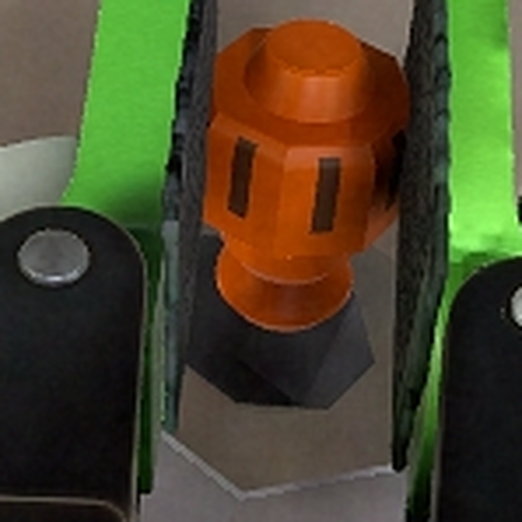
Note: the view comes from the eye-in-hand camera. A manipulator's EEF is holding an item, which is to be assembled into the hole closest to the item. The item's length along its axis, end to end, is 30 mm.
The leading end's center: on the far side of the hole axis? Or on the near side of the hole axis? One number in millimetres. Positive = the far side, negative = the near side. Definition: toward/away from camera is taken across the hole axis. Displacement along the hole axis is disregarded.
-3.1
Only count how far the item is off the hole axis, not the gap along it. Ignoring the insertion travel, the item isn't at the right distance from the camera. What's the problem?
It's too close to the camera.
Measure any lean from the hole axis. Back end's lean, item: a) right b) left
b
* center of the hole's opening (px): [262, 319]
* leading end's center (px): [281, 296]
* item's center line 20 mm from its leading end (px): [302, 135]
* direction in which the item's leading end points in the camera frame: [-0.10, 0.80, 0.59]
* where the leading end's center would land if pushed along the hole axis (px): [260, 342]
